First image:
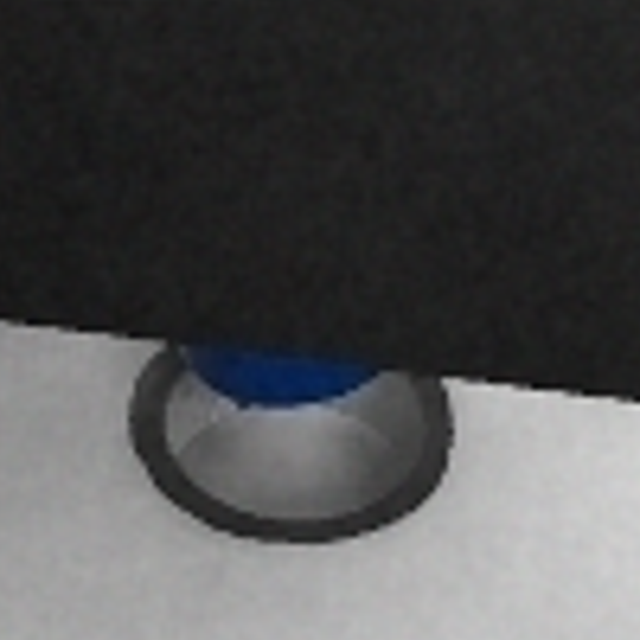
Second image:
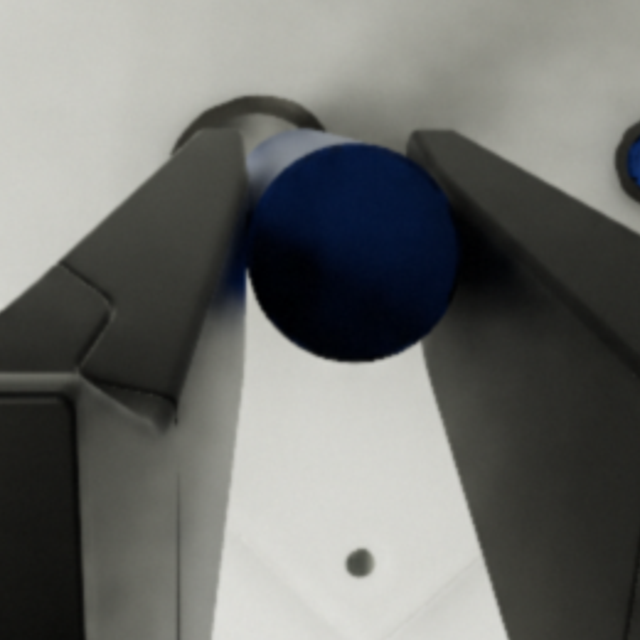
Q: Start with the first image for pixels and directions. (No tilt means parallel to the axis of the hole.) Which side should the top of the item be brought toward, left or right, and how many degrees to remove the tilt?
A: Right, 12.7°
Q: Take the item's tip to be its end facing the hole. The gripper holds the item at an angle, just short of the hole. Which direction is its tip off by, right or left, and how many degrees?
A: Right, 12.7 degrees
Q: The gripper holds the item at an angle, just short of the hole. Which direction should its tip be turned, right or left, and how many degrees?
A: Left, 12.7 degrees
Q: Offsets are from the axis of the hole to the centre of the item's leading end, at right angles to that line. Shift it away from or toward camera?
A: Toward
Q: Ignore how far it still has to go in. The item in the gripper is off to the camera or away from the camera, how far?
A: Away from the camera, 5.3 mm.
